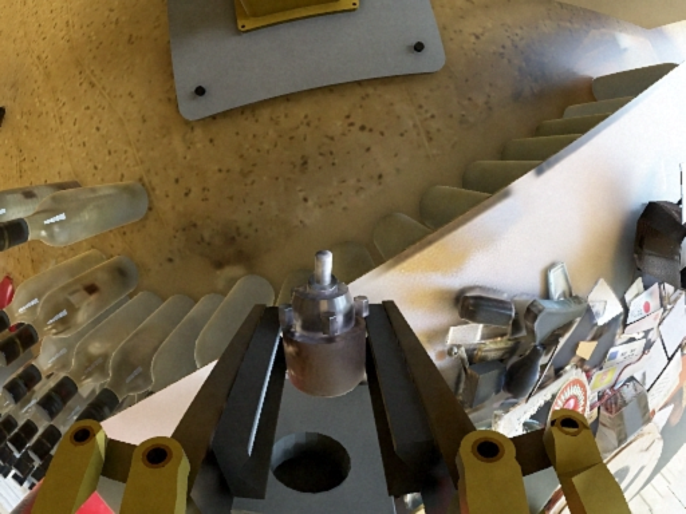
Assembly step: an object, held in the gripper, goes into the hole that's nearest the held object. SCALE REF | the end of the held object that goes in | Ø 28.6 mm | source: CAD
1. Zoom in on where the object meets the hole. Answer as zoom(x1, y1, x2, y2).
zoom(120, 154, 480, 514)
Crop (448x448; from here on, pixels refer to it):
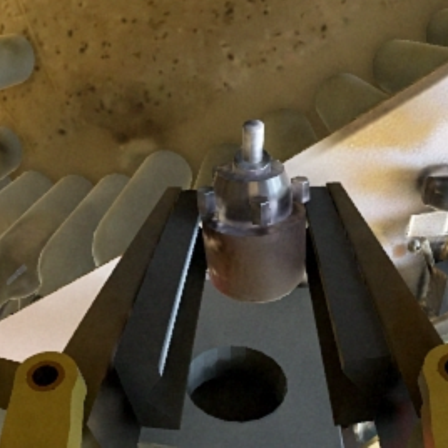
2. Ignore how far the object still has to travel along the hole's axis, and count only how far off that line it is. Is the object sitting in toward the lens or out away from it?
out
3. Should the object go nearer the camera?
Yes
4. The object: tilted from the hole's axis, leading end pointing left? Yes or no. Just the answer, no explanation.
no
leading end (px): (257, 275)
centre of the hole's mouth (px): (236, 381)
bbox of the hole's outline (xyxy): [184, 345, 287, 422]
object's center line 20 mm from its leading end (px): (253, 218)
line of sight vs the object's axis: 53 deg
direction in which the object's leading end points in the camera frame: [0.03, 0.96, 0.28]
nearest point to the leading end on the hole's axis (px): (243, 299)
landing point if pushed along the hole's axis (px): (247, 357)
